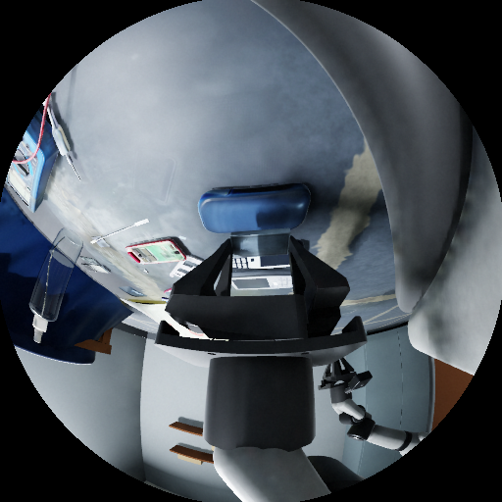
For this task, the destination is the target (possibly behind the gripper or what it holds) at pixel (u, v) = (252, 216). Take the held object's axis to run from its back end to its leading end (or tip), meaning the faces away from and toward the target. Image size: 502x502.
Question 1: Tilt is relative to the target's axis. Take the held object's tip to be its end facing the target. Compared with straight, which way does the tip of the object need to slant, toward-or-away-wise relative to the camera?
Toward the camera
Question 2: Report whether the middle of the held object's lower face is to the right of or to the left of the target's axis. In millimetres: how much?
7.2 mm right
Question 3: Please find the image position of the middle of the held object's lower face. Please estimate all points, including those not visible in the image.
(259, 241)
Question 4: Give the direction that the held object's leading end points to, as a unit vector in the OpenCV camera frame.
[0.03, -0.76, 0.64]
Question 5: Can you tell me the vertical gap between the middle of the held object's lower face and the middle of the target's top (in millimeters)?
31.8
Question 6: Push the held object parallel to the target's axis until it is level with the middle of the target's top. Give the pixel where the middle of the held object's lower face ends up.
(259, 216)
